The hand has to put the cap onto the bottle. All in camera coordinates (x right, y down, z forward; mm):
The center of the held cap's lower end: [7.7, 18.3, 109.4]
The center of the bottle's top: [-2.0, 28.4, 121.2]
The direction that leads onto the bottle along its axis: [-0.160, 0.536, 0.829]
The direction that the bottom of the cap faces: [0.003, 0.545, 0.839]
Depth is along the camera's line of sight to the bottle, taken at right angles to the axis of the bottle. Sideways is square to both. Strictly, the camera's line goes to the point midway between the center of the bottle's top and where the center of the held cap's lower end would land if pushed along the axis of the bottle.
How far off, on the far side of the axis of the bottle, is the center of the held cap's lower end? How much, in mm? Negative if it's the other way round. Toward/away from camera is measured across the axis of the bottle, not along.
4.9

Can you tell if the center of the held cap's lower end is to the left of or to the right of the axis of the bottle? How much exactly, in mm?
5.5 mm right

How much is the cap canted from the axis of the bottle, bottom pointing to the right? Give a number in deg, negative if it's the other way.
8.5
